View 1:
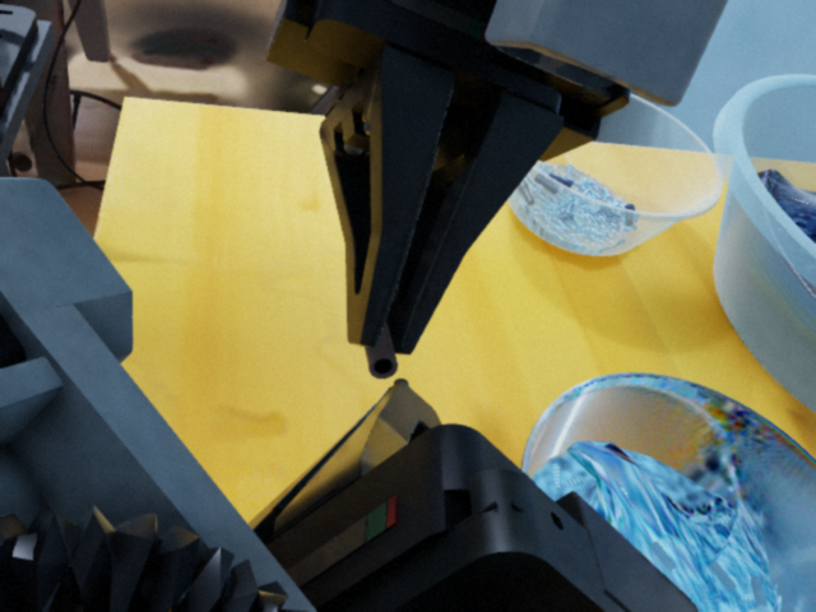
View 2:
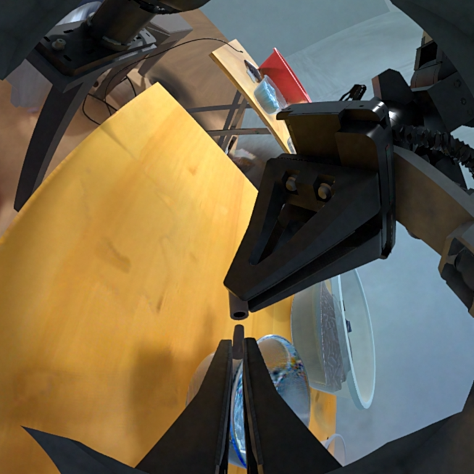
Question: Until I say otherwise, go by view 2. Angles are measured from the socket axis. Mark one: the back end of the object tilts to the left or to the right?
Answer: left

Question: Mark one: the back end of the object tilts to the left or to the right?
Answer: left

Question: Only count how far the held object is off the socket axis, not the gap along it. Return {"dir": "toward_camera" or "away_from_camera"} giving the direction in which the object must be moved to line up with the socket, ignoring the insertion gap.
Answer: {"dir": "toward_camera"}

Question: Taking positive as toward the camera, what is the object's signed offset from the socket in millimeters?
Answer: -7.3 mm

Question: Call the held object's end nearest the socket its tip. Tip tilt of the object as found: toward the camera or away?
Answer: As found, the tip is tilted 9° away from the camera.

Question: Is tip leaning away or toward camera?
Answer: away

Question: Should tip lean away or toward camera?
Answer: toward
